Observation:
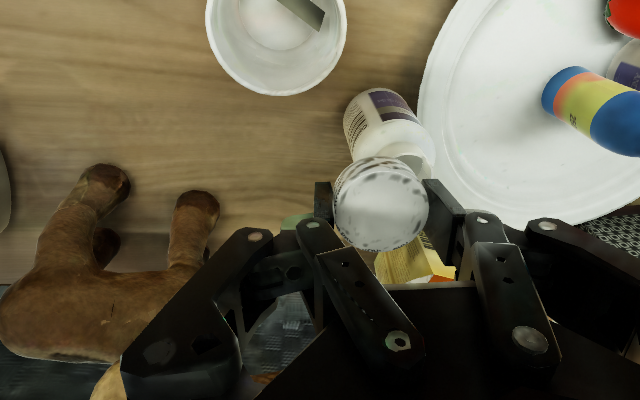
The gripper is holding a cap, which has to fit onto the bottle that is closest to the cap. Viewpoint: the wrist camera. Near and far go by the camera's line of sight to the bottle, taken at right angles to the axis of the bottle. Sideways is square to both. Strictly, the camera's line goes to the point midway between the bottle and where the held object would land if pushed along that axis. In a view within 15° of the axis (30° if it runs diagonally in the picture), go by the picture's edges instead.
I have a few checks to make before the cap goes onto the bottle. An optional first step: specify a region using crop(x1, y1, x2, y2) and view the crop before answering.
crop(260, 50, 470, 260)
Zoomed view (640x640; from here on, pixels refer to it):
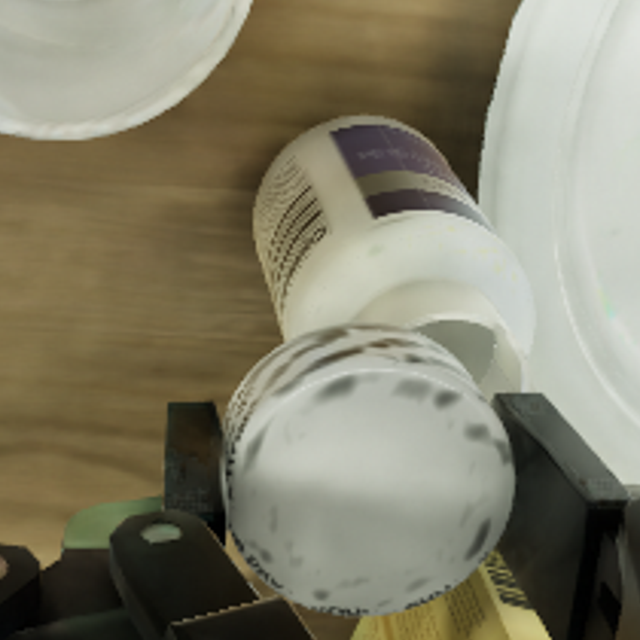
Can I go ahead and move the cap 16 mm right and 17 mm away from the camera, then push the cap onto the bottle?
No. Swing the cap's rear end 9° away from the camera, pivoting on its leading end. Then make that move, and slide it straight on.
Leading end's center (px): [351, 443]
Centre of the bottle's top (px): [440, 394]
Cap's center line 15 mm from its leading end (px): [368, 489]
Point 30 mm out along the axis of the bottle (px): [489, 497]
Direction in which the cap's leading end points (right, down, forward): [-0.02, -0.43, 0.90]
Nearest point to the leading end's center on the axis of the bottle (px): [484, 486]
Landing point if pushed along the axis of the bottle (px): [321, 353]
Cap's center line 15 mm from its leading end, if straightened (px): [372, 503]
